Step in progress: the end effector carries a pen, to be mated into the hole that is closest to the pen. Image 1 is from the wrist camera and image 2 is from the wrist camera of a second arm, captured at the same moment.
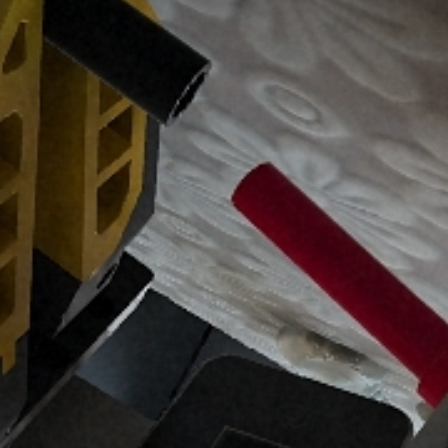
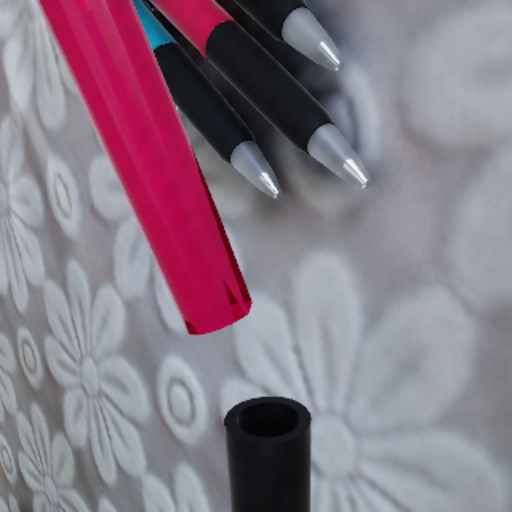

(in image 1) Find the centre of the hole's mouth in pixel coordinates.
(189, 94)
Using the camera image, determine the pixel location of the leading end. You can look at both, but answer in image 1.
(252, 184)
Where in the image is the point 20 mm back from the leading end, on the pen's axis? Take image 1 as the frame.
(359, 282)
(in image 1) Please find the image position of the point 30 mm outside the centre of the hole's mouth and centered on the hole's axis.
(372, 225)
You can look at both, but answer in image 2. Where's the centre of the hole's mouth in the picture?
(268, 418)
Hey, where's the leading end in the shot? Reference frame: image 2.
(221, 318)
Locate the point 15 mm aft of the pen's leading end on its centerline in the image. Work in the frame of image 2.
(160, 175)
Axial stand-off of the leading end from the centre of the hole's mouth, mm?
13.9 mm
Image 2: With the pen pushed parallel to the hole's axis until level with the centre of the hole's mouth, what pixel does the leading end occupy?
(229, 433)
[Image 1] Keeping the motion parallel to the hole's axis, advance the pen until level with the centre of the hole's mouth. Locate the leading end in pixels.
(166, 123)
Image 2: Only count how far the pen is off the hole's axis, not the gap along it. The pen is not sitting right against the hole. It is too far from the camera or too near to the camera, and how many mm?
Too near to the camera, by 2.6 mm.
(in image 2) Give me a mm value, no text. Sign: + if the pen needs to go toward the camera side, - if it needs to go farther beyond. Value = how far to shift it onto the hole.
-2.6
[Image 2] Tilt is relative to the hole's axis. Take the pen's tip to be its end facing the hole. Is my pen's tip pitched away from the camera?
No.
